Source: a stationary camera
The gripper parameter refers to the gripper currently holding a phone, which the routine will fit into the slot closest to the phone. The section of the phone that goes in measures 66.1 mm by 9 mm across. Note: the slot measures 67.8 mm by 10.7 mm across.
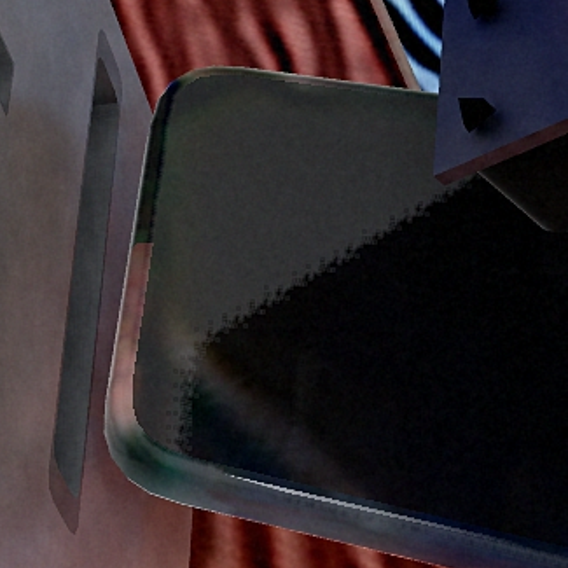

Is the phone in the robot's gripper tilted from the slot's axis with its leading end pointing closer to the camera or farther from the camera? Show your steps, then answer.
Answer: If it were straight, the phone would be seen about 76° from end-on
It's seen about 92° from end-on
Its tail end leans 92 - 76 = 16° farther from the camera, so its leading end points closer to the camera
Answer: closer
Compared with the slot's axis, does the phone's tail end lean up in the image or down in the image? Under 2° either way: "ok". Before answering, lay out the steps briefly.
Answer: Leading end at (128, 259)
50 mm back along its center line: (509, 327)
If it were straight, that would be at (524, 210)
The difference has a component of 116.8 px down in the image
At about 7.98 px/mm, that's 116.8 / 7.98 = 14.6 mm
Its tail end leans asin(14.6 / 50) = 17° that way, so its leading end points up in the image
Answer: down
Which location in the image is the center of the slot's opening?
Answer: (88, 264)
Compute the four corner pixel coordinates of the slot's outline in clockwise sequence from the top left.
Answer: (98, 49), (119, 102), (78, 505), (52, 457)
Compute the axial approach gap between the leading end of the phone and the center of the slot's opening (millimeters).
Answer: 5.3 mm
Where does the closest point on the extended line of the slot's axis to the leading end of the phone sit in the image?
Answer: (128, 259)
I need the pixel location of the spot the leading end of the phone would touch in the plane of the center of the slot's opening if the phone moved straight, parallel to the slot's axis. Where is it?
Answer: (88, 264)
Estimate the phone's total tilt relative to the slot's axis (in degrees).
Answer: 24°
